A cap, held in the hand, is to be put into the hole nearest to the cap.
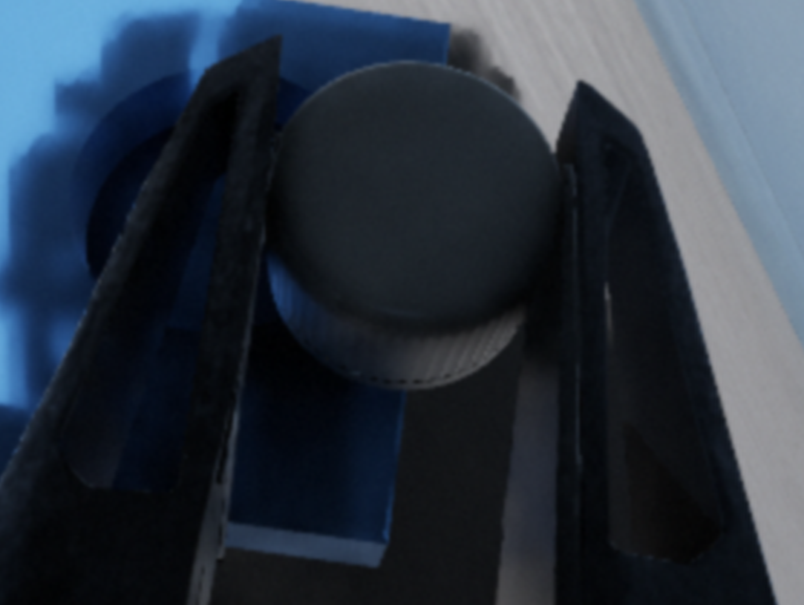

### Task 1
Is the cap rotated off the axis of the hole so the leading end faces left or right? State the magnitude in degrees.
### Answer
right, 1°
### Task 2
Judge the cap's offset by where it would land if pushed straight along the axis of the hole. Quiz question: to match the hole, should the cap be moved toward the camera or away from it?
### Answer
Away from it
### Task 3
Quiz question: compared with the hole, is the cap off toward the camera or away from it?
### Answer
Toward it
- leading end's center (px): [402, 258]
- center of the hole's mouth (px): [219, 190]
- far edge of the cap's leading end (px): [400, 141]
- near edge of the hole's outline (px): [209, 332]
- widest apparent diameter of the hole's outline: 299 px
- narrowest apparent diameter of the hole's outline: 263 px
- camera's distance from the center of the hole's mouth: 12.7 cm
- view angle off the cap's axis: 22°
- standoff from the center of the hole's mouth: 2.2 mm
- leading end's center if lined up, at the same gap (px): [218, 182]
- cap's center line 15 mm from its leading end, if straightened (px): [415, 200]
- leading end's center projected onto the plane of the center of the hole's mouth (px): [400, 266]
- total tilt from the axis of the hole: 1°
